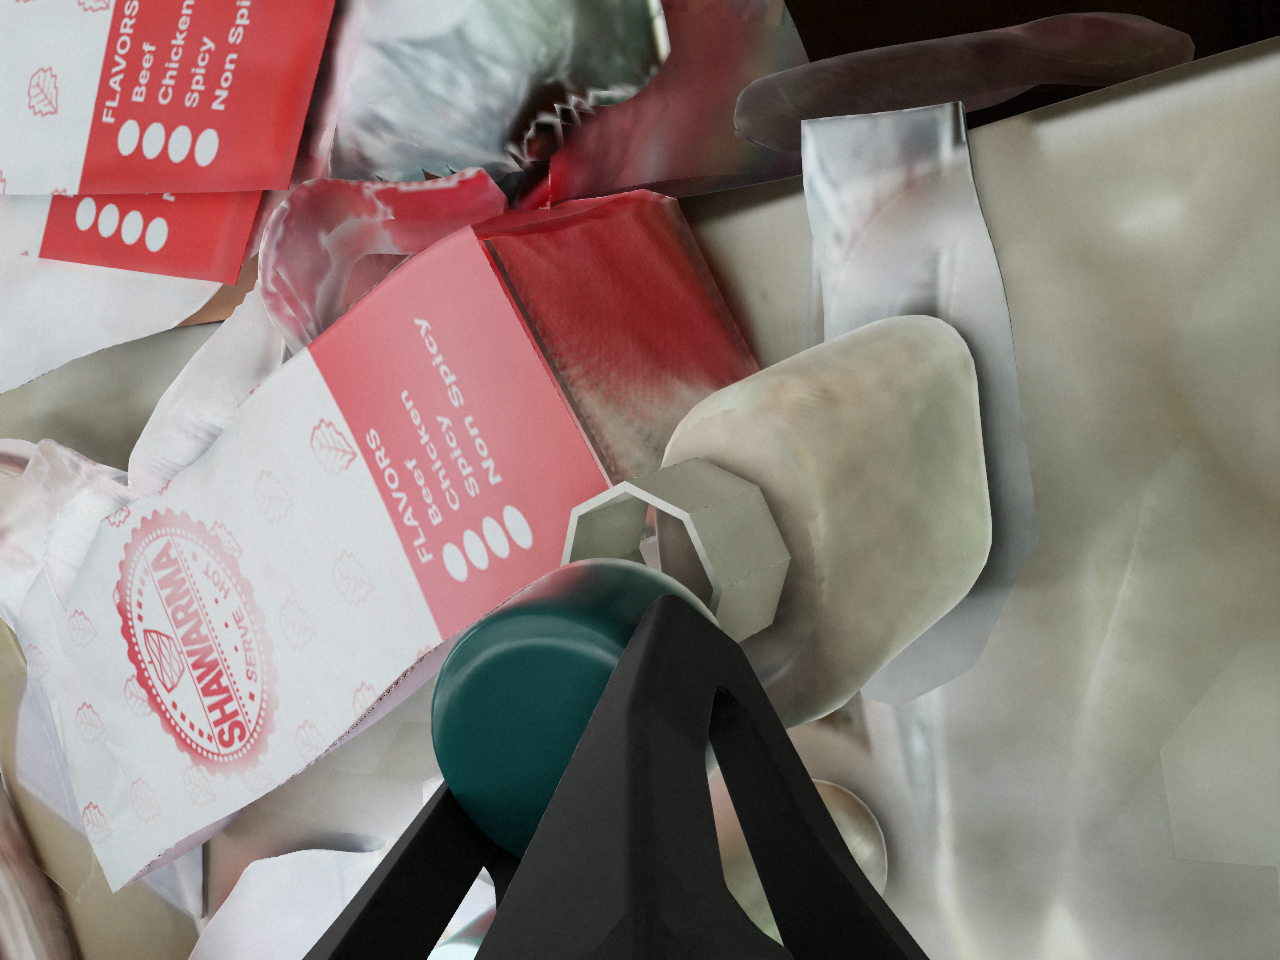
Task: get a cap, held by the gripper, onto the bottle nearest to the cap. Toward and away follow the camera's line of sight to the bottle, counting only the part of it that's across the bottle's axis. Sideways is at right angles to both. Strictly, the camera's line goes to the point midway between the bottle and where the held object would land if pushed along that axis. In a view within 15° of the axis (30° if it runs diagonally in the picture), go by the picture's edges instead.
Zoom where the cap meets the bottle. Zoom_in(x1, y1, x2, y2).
zoom_in(250, 300, 880, 930)
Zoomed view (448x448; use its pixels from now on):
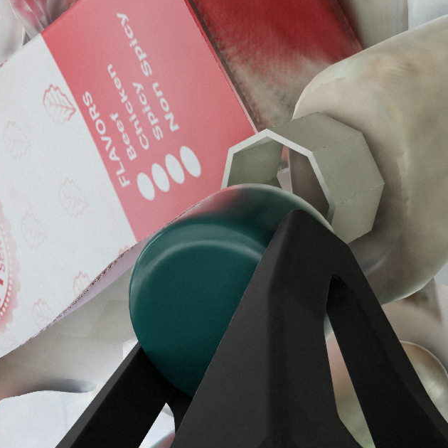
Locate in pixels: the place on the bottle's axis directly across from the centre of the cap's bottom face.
(239, 216)
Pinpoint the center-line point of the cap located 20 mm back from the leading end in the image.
(220, 313)
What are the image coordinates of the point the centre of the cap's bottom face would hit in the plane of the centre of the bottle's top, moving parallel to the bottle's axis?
(295, 253)
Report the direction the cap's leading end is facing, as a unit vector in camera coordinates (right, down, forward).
[0.34, -0.22, 0.91]
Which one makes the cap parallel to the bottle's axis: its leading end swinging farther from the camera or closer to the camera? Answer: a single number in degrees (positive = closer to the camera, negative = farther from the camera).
16
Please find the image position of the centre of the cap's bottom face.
(261, 271)
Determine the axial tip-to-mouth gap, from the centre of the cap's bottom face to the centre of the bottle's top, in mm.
11.1 mm
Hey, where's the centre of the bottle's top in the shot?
(274, 201)
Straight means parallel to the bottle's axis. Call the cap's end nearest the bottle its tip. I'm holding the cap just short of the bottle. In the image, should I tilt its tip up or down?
Down
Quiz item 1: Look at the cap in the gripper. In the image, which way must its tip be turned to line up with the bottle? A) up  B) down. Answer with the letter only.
B
